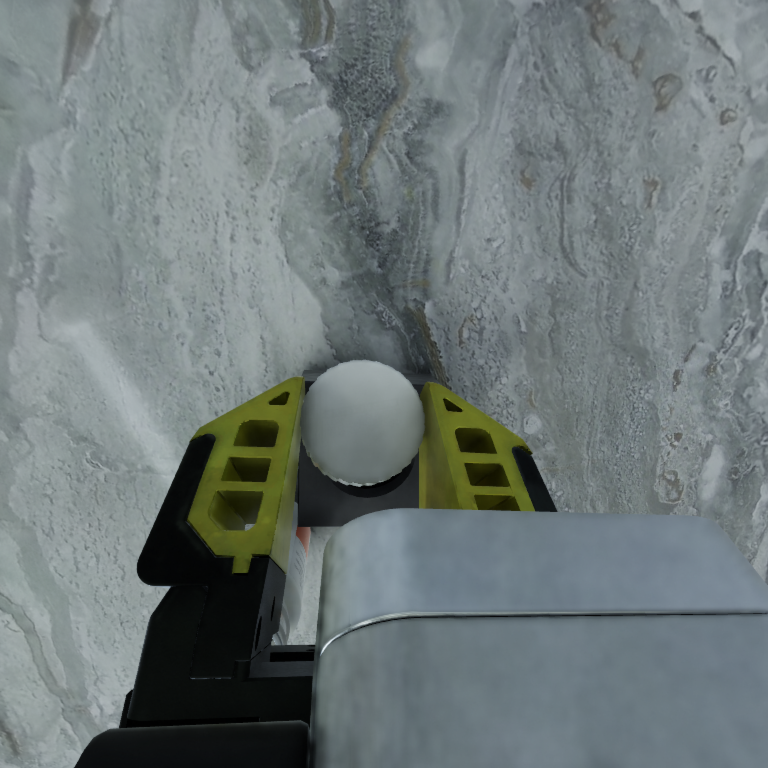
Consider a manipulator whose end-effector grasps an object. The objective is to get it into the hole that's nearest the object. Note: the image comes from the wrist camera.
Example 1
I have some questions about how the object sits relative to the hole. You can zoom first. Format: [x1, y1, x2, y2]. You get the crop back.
[240, 250, 550, 560]
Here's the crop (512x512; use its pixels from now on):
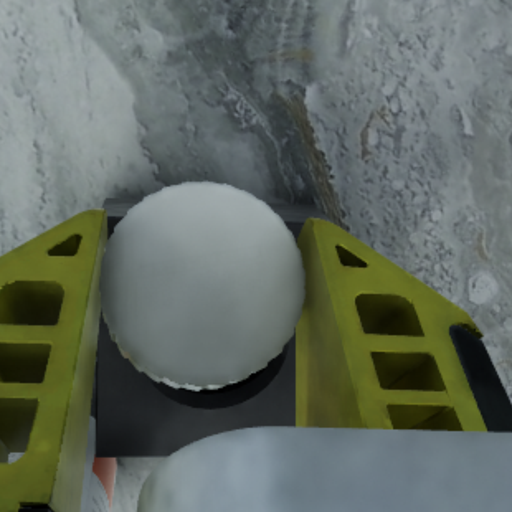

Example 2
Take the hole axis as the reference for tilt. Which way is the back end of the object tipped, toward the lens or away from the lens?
Toward the lens

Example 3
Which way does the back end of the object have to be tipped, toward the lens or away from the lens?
Away from the lens

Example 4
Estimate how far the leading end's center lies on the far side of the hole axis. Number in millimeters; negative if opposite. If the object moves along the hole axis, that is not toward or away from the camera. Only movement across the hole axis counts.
-24.3

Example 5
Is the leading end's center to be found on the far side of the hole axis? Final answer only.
No

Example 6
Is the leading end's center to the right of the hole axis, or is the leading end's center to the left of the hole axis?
Left

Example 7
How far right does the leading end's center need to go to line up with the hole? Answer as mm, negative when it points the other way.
1.8

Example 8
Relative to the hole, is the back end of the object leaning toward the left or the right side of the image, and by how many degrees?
Toward the right side, 6.4 degrees

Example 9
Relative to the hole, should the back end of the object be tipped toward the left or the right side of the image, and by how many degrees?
Toward the left side, 6.4 degrees
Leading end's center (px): (198, 292)
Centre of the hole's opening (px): (213, 337)
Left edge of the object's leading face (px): (101, 306)
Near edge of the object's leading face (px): (178, 201)
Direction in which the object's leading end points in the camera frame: [-0.14, 0.26, 0.96]
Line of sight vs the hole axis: 22.2°
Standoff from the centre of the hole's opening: 32.8 mm
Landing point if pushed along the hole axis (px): (192, 252)
